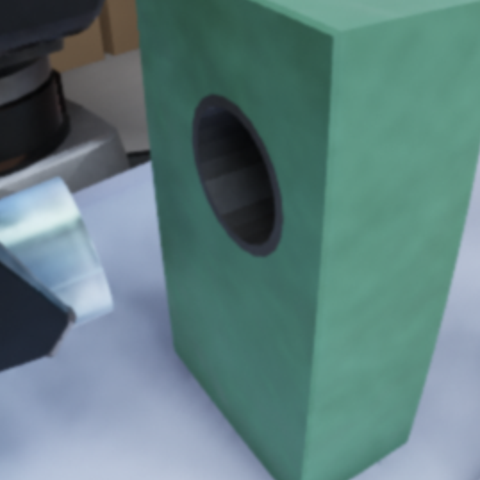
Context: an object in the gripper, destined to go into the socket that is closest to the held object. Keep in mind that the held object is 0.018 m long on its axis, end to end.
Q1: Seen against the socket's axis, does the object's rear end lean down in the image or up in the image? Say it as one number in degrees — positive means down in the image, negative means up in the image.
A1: 2.7
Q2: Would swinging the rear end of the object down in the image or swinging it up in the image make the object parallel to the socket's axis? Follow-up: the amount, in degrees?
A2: Up, 2.7°
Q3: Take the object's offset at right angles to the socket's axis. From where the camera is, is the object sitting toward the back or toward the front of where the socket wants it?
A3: back
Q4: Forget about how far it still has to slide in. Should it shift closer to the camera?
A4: Yes
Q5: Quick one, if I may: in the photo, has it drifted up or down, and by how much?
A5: Down, 1.6 mm
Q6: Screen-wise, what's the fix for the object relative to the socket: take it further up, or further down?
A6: Take it further up on the screen.
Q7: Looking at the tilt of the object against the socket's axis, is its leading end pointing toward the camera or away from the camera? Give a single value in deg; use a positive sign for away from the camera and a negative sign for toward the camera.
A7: -3.1
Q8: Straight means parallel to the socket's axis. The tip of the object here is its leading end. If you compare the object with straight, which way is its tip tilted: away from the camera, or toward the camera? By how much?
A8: Toward the camera, 3.1 degrees
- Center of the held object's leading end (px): (85, 243)
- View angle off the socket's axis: 64.6°
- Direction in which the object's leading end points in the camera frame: [0.85, -0.34, 0.39]
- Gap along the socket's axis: 20.8 mm
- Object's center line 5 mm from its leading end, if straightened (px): (46, 257)
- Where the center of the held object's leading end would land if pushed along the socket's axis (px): (234, 189)
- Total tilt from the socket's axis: 4.1°
